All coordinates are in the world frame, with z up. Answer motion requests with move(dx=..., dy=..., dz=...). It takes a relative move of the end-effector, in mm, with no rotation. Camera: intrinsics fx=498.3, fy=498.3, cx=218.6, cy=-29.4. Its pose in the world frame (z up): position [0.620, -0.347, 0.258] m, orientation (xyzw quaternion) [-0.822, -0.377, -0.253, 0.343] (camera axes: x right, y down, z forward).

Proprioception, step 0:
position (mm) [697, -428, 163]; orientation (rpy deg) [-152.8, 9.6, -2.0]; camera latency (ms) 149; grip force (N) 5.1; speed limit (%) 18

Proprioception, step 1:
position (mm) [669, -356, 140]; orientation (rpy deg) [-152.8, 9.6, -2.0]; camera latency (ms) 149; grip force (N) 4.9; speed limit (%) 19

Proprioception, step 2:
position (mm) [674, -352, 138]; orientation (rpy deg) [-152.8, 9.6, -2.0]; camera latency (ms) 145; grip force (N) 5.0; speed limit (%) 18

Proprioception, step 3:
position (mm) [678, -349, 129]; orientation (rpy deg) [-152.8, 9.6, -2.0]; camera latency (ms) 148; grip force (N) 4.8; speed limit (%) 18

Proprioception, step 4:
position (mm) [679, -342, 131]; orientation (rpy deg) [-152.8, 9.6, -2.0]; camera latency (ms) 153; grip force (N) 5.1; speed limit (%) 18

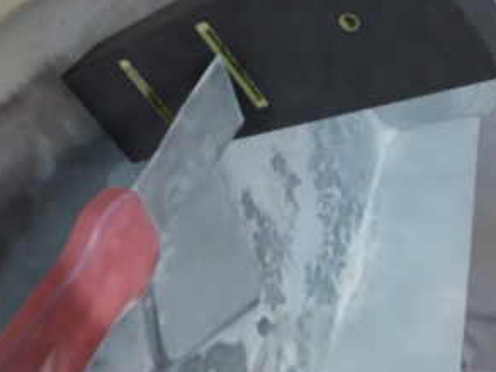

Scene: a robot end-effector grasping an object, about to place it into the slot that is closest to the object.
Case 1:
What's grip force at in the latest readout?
5.1 N
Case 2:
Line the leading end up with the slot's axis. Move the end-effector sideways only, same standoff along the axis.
move(dx=-5, dy=0, dz=1)
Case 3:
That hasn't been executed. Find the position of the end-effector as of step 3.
[678, -349, 129]
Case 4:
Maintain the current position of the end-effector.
move(dx=0, dy=0, dz=0)
